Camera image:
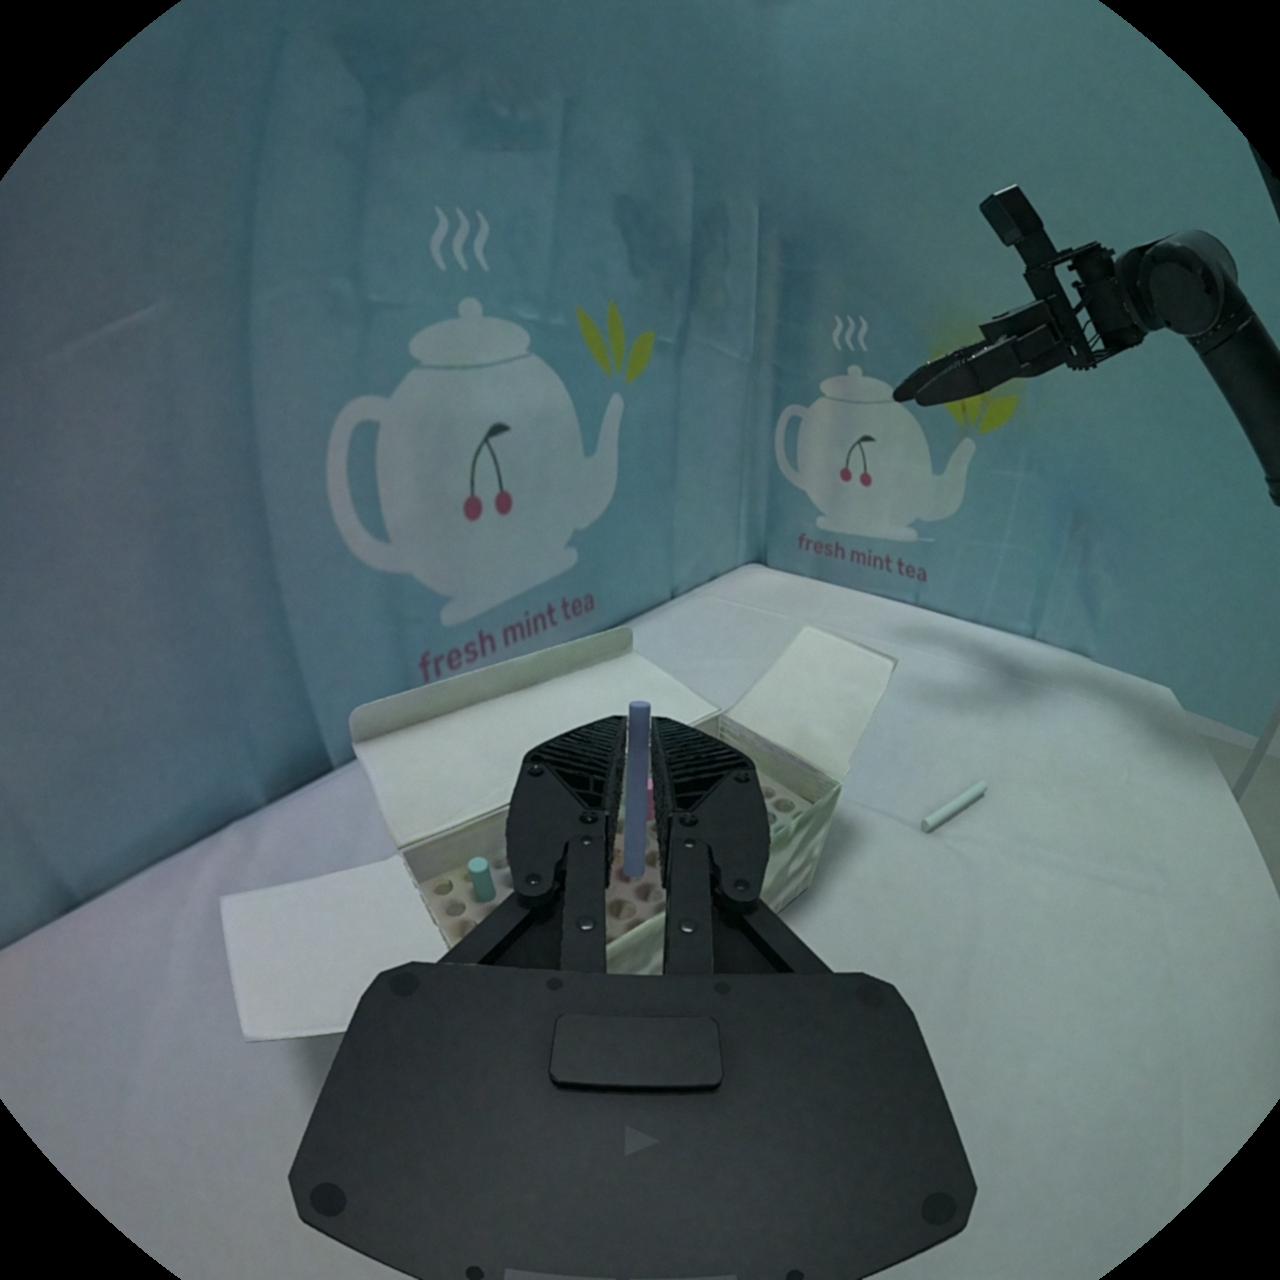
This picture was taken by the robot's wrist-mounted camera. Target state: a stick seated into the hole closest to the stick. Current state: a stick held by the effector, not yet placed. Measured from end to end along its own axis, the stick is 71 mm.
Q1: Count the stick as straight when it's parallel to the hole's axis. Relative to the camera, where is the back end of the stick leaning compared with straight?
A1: Away from the camera

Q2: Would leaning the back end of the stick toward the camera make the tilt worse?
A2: No

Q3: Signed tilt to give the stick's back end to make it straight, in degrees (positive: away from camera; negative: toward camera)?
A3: -17°
